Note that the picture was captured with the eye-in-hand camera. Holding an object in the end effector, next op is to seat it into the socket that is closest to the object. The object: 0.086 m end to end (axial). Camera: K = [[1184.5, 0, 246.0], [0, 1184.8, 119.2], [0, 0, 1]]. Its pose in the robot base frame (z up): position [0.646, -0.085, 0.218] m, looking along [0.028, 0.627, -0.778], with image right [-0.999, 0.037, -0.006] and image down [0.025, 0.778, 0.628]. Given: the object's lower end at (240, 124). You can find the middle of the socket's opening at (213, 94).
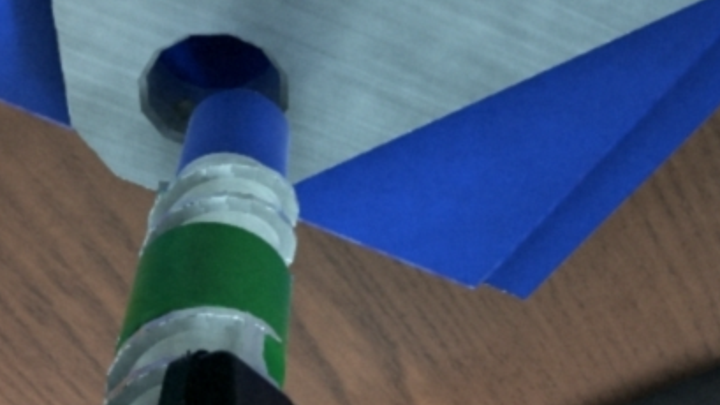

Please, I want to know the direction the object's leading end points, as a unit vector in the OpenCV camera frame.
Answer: [0.08, -0.52, 0.85]
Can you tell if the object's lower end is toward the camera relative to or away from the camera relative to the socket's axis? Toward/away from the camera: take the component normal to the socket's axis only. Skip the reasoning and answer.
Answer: Away
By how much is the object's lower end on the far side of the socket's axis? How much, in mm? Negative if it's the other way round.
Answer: 4
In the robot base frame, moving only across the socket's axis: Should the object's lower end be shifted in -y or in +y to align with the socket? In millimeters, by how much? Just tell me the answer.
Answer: -y, 4 mm
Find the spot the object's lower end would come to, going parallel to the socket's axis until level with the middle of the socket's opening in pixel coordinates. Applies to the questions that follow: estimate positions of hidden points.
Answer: (240, 112)
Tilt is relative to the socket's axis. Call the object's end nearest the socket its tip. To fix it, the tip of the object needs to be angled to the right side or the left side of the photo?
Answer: It needs to be angled to the left side.
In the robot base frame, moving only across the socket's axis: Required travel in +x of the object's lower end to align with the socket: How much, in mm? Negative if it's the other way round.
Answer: 4
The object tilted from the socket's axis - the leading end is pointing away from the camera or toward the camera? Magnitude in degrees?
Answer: Away, 7°
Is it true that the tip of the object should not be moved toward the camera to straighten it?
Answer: No
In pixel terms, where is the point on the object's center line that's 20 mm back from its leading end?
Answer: (228, 198)
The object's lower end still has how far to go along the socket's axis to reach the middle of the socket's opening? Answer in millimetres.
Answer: 3 mm
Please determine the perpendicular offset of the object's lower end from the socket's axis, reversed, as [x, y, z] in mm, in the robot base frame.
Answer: [4.1, -3.8, 0.0]
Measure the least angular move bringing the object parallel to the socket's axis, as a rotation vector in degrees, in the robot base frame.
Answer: [-7, -4, 0]
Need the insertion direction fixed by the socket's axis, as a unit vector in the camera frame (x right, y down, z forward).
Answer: [0.01, -0.63, 0.78]
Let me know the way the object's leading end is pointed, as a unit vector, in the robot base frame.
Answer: [-0.07, 0.13, -0.99]
